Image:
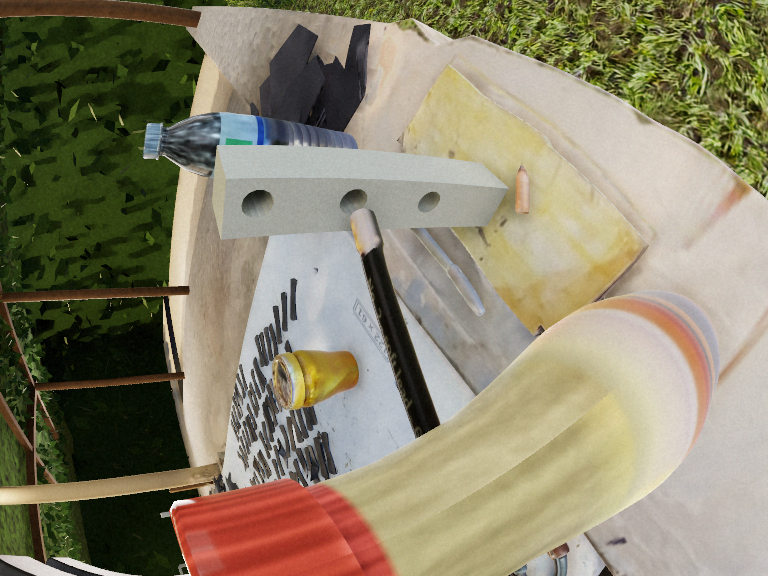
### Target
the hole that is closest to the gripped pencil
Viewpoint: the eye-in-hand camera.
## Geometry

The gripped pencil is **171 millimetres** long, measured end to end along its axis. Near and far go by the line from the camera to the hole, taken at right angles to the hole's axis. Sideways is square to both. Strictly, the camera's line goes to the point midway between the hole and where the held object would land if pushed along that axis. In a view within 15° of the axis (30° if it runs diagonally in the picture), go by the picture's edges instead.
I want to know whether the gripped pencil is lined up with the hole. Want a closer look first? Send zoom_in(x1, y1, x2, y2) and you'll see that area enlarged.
zoom_in(300, 130, 450, 280)
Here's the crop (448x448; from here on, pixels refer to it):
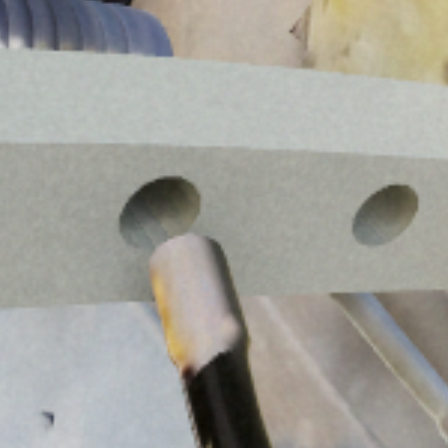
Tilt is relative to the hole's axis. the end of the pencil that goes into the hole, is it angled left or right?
right
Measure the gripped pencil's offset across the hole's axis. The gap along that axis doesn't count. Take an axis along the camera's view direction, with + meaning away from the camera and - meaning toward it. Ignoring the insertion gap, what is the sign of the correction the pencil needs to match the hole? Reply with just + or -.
-
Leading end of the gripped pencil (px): (185, 259)
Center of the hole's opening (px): (160, 213)
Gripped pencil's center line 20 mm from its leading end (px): (216, 355)
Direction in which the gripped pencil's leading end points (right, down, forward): [-0.25, -0.80, 0.55]
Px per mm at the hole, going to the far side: 4.6
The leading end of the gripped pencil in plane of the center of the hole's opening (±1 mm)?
No
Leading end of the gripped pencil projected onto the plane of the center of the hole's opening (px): (160, 223)
